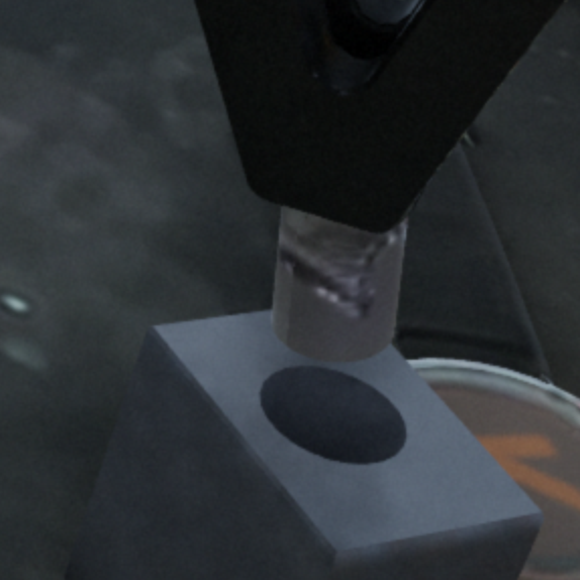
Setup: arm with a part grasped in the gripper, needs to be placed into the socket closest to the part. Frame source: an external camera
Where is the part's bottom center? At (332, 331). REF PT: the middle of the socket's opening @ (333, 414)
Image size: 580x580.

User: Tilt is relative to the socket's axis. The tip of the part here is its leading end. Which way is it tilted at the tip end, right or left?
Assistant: right
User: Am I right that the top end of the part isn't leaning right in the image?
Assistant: Yes
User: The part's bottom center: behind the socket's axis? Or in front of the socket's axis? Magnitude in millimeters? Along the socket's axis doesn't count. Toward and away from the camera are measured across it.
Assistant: 5 mm behind
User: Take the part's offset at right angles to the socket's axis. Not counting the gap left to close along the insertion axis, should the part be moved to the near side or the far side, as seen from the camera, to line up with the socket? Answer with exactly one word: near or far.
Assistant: near
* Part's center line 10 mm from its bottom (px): (341, 243)
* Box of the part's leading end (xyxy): [270, 298, 393, 365]
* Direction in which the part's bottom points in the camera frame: [-0.05, 0.88, 0.47]
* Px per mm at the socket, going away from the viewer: 5.8
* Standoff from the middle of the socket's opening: 5 mm
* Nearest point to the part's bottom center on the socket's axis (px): (349, 370)
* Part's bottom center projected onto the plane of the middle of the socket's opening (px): (316, 374)
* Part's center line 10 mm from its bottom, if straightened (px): (362, 249)
